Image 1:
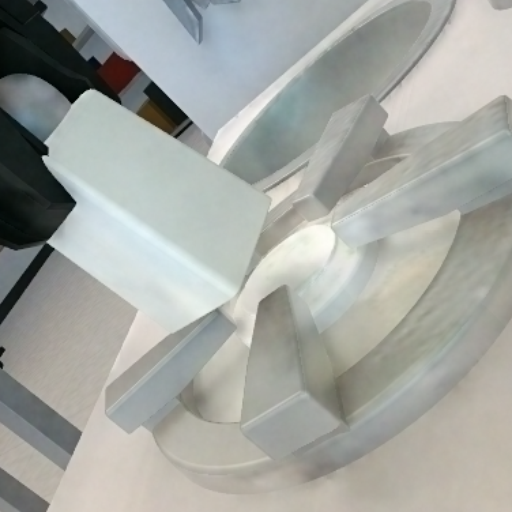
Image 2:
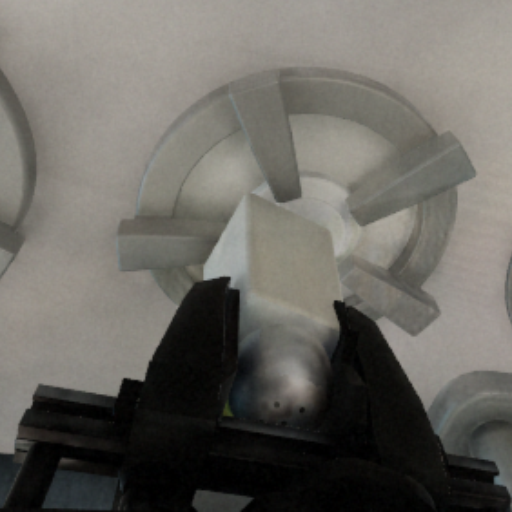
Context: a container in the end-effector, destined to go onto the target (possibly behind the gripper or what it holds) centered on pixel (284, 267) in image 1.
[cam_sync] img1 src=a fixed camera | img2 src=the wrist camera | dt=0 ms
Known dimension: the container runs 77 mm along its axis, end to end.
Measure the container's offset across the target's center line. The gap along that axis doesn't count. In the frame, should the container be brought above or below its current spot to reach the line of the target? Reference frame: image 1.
Above
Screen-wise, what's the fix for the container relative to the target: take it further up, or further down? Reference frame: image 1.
Take it further up on the screen.
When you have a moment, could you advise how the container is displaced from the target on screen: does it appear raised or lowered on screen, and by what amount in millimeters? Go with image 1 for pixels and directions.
Lowered, 12.8 mm
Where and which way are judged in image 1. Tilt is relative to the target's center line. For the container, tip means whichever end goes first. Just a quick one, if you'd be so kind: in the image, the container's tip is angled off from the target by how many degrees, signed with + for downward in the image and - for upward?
-9.1°
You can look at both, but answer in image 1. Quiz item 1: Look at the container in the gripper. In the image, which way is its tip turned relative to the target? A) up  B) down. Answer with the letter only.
A
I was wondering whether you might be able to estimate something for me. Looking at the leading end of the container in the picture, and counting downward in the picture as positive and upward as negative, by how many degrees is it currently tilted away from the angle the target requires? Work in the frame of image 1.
-9.1°
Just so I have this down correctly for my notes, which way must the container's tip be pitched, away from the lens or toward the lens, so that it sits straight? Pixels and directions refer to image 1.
Away
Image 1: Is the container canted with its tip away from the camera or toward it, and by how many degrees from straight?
Tip toward the camera, 1.5°
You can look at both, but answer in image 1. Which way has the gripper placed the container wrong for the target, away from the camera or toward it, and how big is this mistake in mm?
Toward the camera, 11.6 mm.
